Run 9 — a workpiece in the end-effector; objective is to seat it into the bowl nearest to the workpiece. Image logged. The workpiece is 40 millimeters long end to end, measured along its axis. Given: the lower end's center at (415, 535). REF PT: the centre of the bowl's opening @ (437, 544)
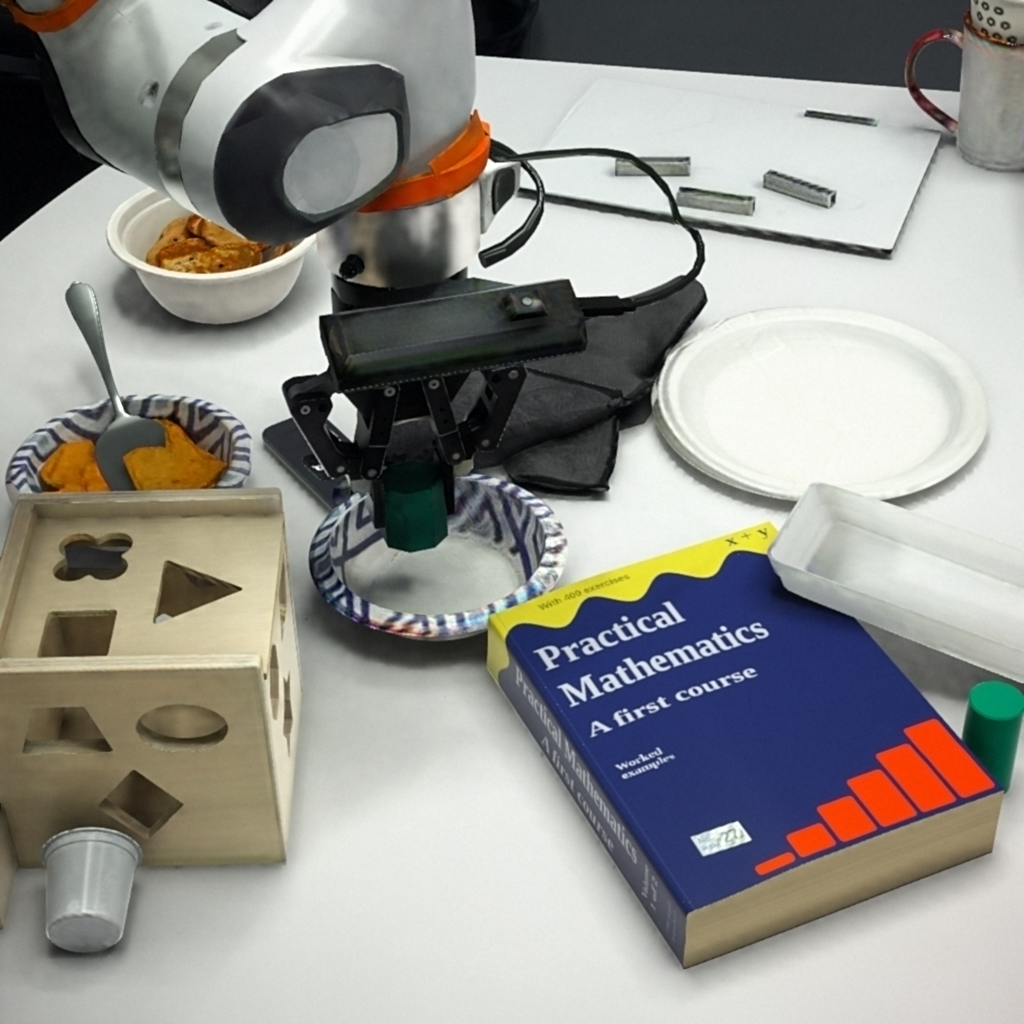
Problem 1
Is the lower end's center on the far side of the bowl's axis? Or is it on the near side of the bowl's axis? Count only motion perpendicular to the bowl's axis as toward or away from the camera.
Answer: far side
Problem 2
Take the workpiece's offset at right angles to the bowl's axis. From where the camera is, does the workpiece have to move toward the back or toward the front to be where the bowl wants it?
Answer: front
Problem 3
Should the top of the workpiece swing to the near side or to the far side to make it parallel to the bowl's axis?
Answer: near side
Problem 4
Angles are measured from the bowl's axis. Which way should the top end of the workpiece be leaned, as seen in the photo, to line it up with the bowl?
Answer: Right
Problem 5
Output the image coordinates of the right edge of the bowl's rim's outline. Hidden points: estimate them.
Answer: (545, 538)
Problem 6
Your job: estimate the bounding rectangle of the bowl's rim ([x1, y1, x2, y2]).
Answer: [330, 479, 544, 614]
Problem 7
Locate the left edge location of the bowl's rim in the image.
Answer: (329, 550)
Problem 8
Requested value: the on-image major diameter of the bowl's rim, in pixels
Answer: 214 px
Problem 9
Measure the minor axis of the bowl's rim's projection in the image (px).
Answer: 135 px
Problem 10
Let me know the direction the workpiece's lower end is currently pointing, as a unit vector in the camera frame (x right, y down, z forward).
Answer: [0.06, 0.86, 0.50]
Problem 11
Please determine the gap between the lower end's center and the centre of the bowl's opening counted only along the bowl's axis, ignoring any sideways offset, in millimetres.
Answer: 3.4 mm
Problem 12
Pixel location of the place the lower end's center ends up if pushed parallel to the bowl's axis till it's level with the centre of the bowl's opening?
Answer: (415, 539)
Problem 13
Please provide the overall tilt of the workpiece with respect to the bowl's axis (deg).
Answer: 8 deg
